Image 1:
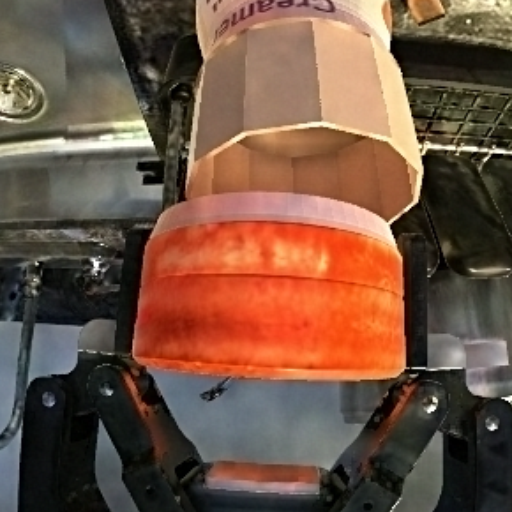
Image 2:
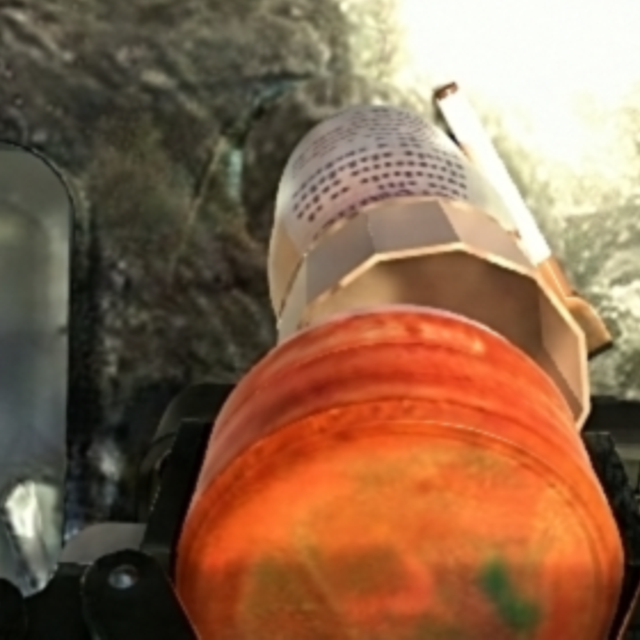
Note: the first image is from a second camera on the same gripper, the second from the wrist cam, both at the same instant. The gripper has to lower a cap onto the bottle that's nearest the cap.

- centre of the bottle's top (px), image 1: (304, 197)
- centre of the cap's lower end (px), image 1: (274, 235)
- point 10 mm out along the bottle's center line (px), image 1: (306, 230)
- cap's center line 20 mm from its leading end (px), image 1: (270, 305)
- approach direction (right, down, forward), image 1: [0.00, -0.92, 0.39]
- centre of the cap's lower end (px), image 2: (393, 453)
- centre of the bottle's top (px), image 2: (435, 395)
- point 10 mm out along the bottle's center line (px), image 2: (442, 418)
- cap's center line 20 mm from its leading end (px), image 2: (396, 523)
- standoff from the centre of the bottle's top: 7 mm
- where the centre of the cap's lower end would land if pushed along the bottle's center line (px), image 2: (390, 436)
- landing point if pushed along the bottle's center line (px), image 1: (274, 213)

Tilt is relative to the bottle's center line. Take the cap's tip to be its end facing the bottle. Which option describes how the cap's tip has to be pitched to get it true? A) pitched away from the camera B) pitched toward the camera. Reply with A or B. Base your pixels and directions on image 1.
A

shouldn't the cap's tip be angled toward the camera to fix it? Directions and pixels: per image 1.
no

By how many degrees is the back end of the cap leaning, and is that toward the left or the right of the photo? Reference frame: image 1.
3°, toward the left.

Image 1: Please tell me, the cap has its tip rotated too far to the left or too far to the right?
Too far to the right.

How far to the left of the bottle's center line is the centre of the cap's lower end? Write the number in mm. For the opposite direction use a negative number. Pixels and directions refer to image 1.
9

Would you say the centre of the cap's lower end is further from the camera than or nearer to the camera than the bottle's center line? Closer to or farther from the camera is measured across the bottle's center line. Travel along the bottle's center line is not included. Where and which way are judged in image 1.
further
